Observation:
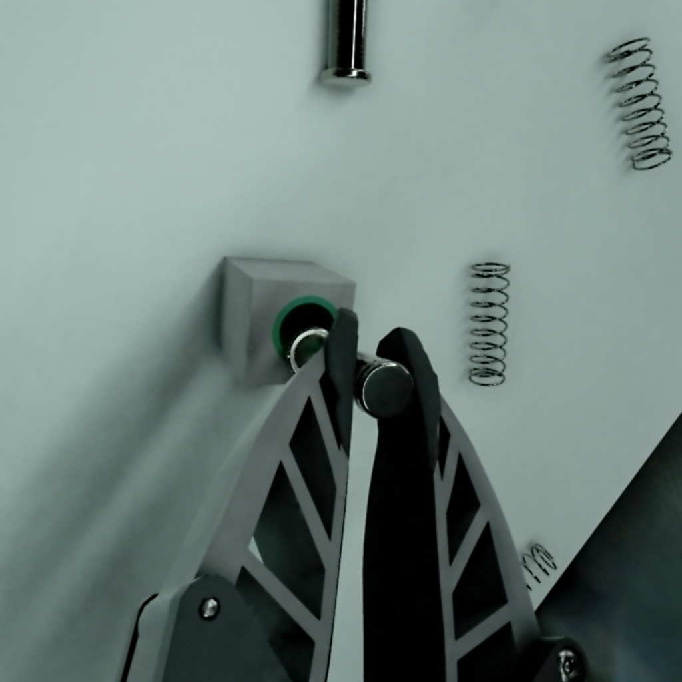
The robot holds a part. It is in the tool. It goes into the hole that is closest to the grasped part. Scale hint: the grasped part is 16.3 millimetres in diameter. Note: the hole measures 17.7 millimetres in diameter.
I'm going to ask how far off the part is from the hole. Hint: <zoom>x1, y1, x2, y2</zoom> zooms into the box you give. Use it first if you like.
<zoom>220, 270, 440, 490</zoom>
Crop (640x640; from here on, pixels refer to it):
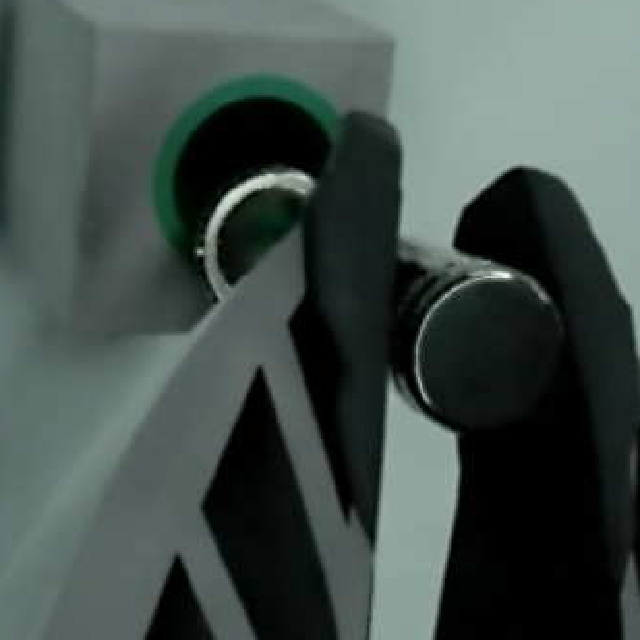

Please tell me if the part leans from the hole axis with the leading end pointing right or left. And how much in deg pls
Right, 5 deg

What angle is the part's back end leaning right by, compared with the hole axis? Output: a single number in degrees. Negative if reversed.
-5

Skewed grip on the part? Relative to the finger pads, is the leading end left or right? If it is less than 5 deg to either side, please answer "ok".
ok

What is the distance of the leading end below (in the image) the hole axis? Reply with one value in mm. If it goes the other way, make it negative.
6.1

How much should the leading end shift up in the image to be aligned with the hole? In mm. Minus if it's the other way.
6.1

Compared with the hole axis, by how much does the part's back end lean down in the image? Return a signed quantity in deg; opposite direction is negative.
-12

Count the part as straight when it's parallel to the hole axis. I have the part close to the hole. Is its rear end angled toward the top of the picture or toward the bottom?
Top

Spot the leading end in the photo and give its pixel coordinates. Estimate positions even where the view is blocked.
(269, 244)

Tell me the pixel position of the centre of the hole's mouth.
(256, 180)

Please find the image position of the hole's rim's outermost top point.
(254, 96)

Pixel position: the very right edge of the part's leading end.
(345, 234)

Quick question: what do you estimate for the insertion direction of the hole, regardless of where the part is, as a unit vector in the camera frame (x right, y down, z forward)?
[-0.39, -0.29, 0.87]

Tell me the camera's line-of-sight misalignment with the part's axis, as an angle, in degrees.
16 deg

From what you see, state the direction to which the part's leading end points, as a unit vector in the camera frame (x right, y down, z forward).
[-0.30, -0.10, 0.95]

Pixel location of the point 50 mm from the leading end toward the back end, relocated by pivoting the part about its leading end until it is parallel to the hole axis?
(499, 453)

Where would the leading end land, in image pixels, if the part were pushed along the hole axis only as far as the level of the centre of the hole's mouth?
(261, 236)

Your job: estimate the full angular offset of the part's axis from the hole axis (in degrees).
13 deg
